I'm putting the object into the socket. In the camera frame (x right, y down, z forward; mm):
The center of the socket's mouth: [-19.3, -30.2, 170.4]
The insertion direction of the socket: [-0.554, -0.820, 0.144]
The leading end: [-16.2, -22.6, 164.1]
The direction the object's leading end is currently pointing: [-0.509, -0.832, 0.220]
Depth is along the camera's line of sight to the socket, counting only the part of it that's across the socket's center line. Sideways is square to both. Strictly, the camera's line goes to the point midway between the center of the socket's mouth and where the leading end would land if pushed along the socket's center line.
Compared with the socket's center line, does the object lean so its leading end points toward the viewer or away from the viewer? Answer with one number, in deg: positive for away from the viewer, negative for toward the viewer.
4.5

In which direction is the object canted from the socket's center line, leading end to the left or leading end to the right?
Right

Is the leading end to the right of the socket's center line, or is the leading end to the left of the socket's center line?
Left

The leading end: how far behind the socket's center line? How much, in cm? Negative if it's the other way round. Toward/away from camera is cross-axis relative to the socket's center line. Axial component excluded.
-0.51
